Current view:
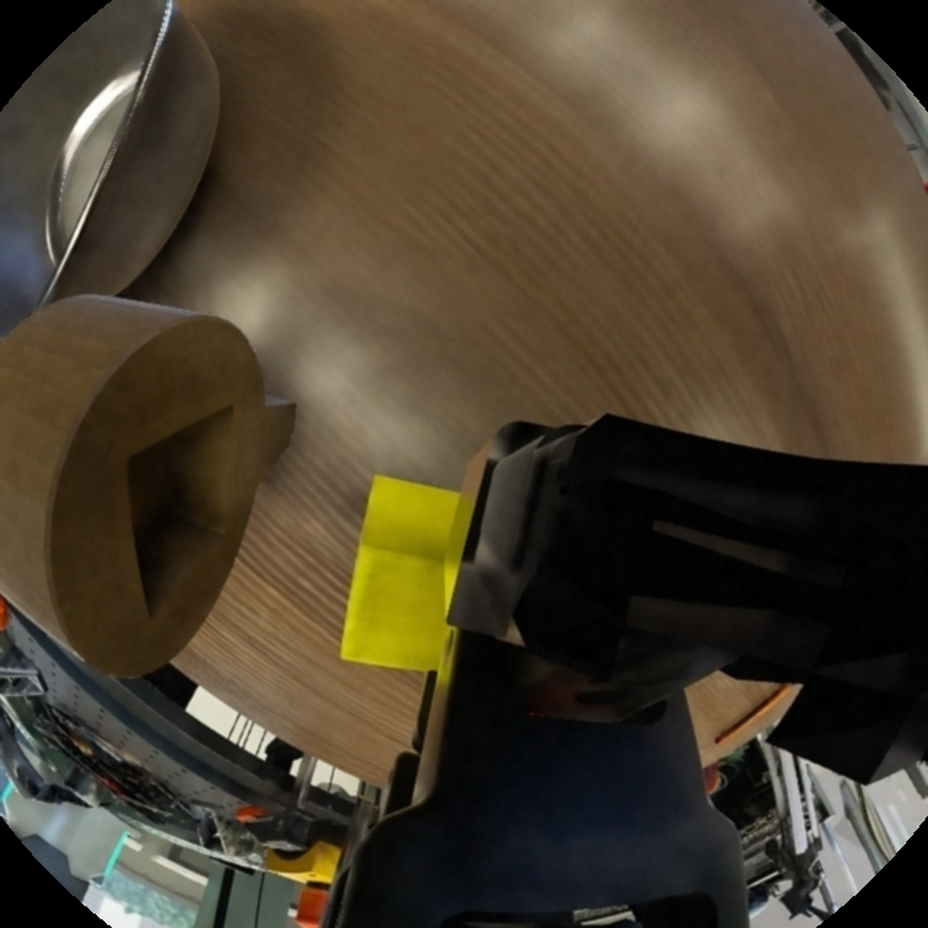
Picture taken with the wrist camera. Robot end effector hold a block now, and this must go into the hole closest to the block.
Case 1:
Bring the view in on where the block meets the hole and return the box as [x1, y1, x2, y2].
[30, 270, 490, 730]
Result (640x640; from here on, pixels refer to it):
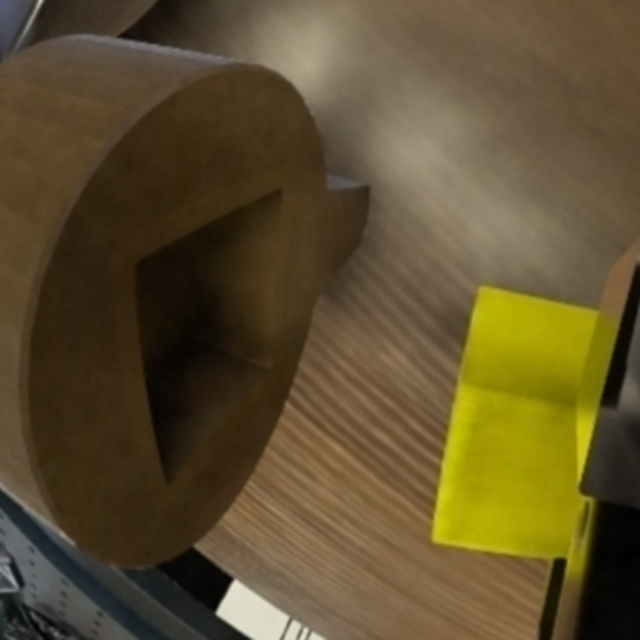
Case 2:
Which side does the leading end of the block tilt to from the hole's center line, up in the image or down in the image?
down
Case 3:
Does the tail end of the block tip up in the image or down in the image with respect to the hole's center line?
up
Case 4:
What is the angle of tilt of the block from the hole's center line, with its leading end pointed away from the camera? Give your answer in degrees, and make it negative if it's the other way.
-5
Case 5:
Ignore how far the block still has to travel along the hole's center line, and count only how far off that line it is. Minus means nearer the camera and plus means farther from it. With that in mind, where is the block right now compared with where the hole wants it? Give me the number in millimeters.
+18.4 mm
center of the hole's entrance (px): (218, 329)
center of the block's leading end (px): (452, 409)
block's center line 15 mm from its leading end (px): (549, 428)
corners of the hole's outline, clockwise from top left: (132, 263), (283, 186), (273, 367), (166, 488)
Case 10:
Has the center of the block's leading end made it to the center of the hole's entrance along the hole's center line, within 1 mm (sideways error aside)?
no
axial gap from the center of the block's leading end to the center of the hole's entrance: 30.8 mm
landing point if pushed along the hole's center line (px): (271, 348)
